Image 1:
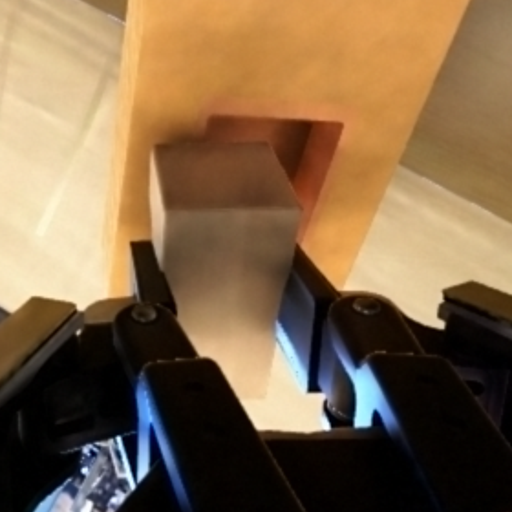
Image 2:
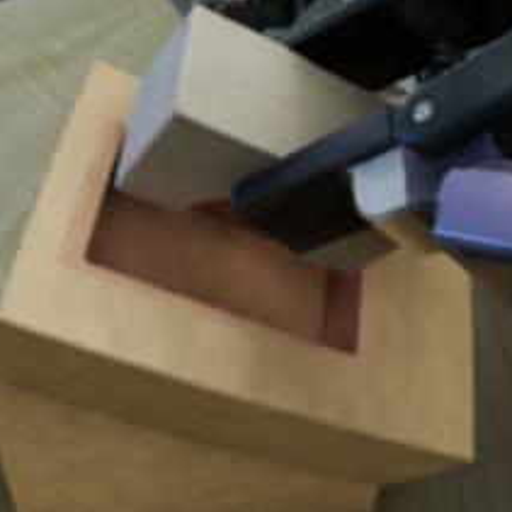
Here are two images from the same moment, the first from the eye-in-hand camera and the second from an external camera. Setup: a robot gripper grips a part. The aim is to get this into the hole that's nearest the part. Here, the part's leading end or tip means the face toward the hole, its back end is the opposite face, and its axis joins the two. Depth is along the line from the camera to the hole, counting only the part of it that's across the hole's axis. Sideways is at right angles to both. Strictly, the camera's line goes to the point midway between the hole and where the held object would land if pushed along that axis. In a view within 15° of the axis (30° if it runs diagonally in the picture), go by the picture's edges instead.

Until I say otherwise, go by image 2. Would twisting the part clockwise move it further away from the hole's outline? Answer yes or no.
No

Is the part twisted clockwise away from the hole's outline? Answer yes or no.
No

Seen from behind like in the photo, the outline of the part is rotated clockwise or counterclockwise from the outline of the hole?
counterclockwise

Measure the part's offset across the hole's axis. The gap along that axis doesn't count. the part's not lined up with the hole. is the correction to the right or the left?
to the right

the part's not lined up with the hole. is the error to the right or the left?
to the left

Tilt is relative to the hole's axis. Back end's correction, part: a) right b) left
b

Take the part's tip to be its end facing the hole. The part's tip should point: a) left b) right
b

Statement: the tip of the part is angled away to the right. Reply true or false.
false

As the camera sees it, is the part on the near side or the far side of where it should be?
the far side
